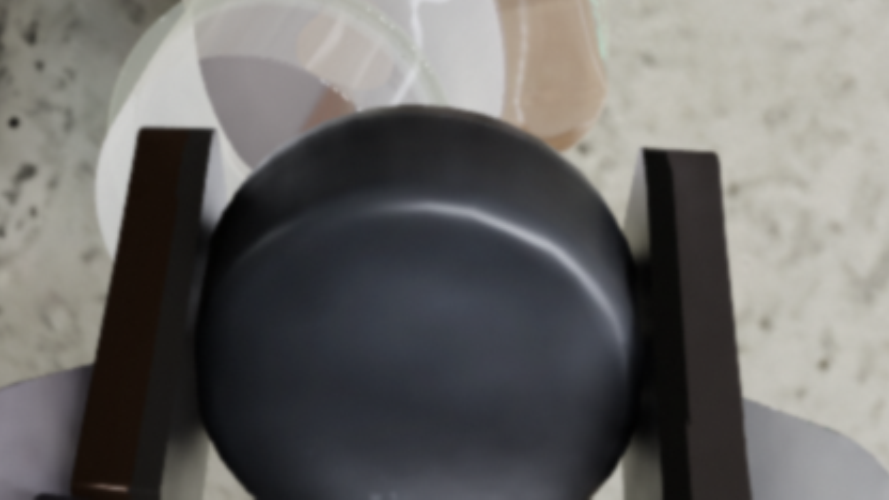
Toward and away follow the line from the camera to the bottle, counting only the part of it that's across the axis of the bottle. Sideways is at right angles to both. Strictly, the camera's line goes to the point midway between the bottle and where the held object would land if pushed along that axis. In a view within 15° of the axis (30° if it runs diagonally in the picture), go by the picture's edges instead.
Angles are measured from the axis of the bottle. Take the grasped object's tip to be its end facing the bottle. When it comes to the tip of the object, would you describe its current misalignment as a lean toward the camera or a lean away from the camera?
Toward
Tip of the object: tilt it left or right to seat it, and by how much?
Right by 7.8°
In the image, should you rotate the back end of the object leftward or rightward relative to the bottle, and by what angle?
Leftward, 7.8°
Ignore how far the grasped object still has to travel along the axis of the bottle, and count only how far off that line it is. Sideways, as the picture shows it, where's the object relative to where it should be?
Too far right
